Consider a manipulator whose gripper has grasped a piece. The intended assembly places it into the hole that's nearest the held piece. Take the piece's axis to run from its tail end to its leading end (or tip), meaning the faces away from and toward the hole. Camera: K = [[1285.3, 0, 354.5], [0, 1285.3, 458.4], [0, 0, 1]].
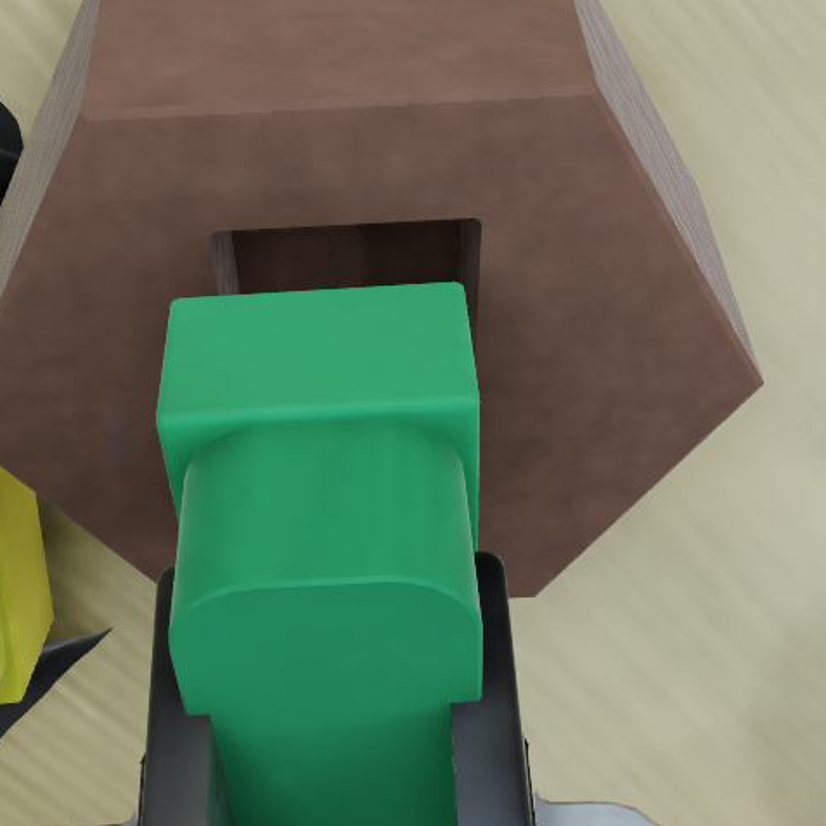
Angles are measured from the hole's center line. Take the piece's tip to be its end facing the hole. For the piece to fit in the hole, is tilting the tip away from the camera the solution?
No

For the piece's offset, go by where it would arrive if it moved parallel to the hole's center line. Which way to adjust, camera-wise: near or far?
Far.

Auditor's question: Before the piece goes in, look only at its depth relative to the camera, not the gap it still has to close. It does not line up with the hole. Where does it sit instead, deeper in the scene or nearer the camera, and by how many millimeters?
Nearer the camera, 9.8 mm

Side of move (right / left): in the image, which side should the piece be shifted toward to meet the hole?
Right
